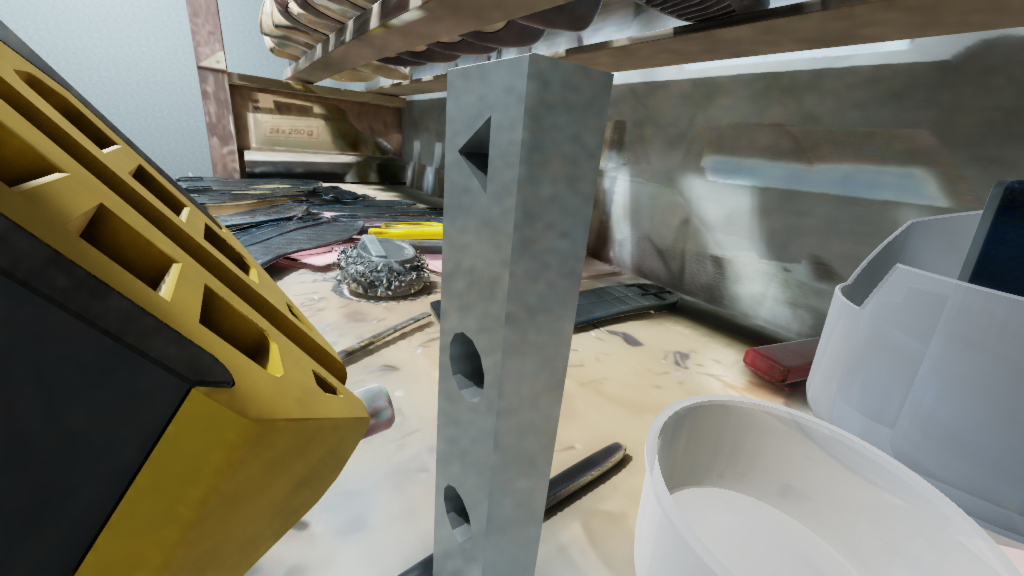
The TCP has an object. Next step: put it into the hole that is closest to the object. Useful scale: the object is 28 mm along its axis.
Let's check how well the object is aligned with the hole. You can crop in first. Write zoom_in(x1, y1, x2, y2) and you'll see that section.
zoom_in(300, 290, 500, 490)
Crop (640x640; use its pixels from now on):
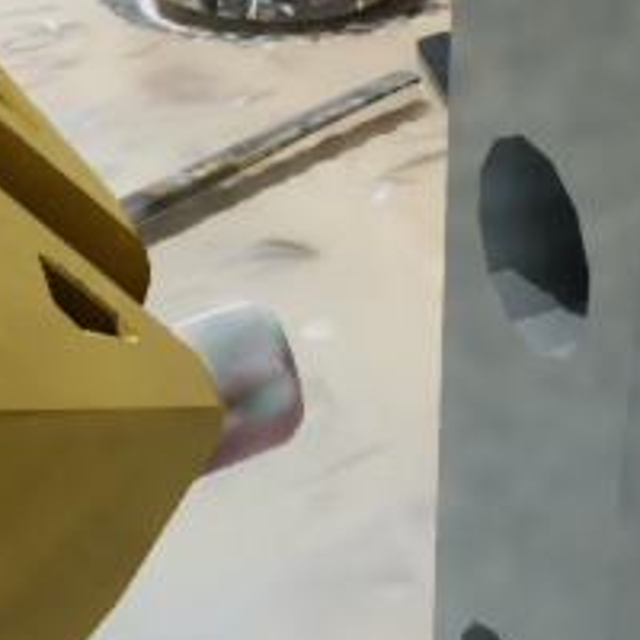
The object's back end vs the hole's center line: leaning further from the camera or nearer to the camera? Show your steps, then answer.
If it were straight, the object would be seen about 76° from end-on
It's seen about 79° from end-on
Its back end leans 79 - 76 = 3° further from the camera, so its leading end points nearer to the camera
Answer: further
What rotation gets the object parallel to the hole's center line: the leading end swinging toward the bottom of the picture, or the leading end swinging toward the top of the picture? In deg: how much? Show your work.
Leading end at (283, 364)
10 mm back along its center line: (95, 433)
If it were straight, that would be at (94, 421)
The difference has a component of 11.8 px toward the bottom of the picture
At about 19.44 px/mm, that's 11.8 / 19.44 = 0.6 mm
Its back end leans asin(0.6 / 10) = 3° that way, so its leading end points toward the top of the picture
Answer: 3° down
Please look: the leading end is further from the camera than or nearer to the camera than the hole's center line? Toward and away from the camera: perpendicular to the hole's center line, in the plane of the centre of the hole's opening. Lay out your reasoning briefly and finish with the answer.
Leading end at (283, 364), hole at (529, 245)
Gap along the axis ≈ 15.5 mm
Pushed straight in, it lands at (523, 292)
Its miss has a component of 18.0 px further from the camera
Scale that way ≈ 6.82 px/mm
Offset = 18.0 / 6.82 = 2.6 mm
Answer: further
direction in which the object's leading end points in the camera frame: [0.83, -0.21, 0.52]
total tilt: 5°
